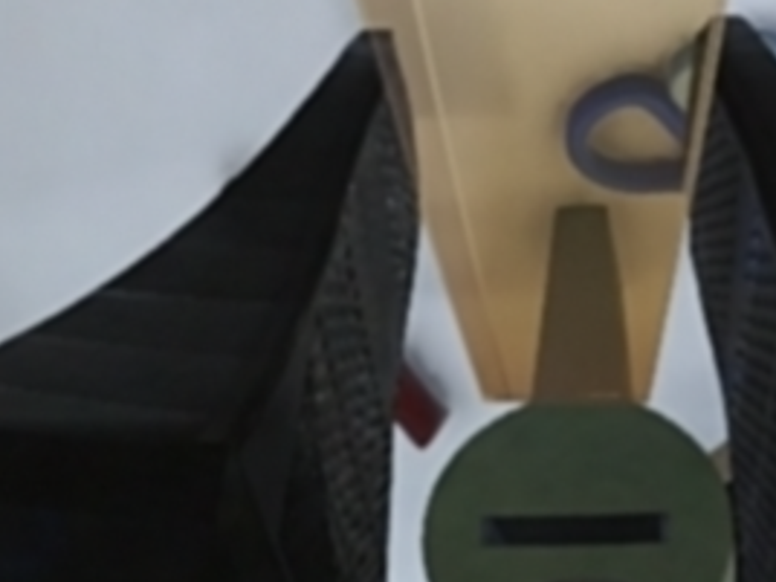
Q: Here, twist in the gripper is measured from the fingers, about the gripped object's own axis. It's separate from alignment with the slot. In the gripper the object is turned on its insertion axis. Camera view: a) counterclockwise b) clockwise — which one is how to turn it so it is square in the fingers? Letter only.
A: a
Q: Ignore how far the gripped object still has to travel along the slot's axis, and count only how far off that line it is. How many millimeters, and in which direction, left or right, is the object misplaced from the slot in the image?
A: 7 mm, right
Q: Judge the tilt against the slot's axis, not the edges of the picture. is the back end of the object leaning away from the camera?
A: no
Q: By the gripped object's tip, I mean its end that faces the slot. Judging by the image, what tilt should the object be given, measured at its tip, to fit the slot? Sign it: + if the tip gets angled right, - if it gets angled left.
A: 3°
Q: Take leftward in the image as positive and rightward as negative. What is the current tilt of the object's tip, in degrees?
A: 3°
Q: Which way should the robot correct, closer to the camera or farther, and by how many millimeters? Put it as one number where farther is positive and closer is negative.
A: -13 mm
